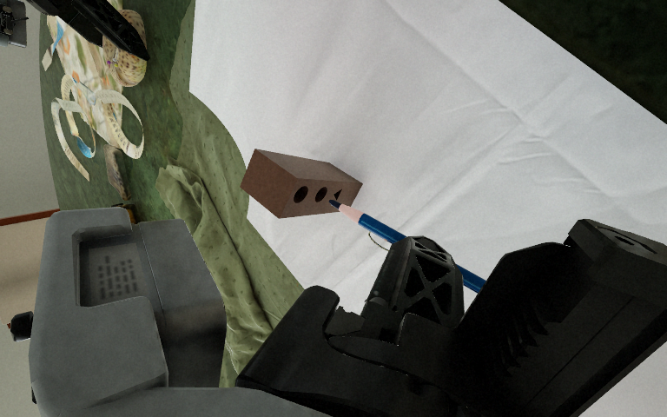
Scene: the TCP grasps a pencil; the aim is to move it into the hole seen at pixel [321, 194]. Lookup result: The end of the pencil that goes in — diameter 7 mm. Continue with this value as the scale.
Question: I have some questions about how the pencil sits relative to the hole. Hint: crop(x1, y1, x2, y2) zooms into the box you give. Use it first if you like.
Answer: crop(300, 160, 400, 260)
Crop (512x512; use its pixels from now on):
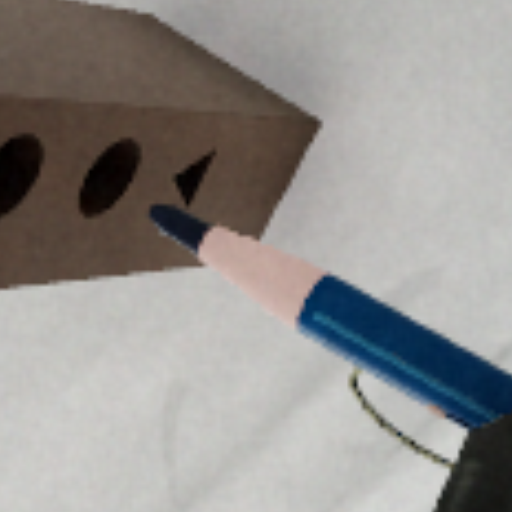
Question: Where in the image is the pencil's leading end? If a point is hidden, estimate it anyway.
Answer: [150, 208]
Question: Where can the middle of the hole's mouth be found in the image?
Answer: [109, 178]
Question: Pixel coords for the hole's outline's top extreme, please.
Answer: [135, 140]
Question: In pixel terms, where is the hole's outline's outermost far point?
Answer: [126, 189]
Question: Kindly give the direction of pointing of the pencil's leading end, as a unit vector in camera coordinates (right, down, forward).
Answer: [-0.80, -0.46, 0.38]
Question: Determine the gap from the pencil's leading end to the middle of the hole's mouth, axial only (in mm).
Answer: 10.5 mm
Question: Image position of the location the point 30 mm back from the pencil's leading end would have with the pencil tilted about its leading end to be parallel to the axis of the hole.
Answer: [369, 364]
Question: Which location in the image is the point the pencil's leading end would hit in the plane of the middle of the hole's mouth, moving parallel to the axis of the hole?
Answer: [81, 160]
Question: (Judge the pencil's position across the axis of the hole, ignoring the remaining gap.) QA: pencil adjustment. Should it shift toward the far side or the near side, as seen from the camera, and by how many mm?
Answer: Far side, 8.1 mm
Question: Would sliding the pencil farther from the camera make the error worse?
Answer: No
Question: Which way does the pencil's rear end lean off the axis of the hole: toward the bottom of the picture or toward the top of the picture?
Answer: Up
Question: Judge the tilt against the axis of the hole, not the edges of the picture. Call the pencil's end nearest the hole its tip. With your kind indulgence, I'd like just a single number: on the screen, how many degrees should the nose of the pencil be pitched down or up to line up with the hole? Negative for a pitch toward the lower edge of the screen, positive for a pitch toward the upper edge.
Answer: +5.0°
